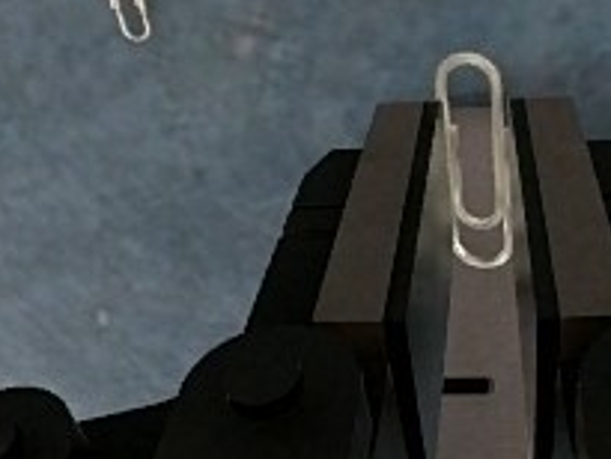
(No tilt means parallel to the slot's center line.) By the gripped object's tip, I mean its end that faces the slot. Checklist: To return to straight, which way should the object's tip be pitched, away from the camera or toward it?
The tip should be pitched 8° away from the camera.

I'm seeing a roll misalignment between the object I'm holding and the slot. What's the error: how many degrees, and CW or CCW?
10° CW

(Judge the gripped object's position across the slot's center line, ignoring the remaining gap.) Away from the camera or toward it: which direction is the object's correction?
Away from the camera.

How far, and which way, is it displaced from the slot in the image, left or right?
4.7 mm right

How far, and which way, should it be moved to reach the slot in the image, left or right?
4.7 mm left

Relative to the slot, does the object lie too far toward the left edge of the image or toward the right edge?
It lies too far toward the right edge.

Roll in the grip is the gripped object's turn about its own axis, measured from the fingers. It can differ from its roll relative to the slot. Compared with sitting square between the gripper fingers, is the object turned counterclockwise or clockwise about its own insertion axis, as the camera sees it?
Clockwise

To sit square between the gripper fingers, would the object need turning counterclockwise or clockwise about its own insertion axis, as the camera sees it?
Counterclockwise

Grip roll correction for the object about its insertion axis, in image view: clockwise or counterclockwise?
counterclockwise
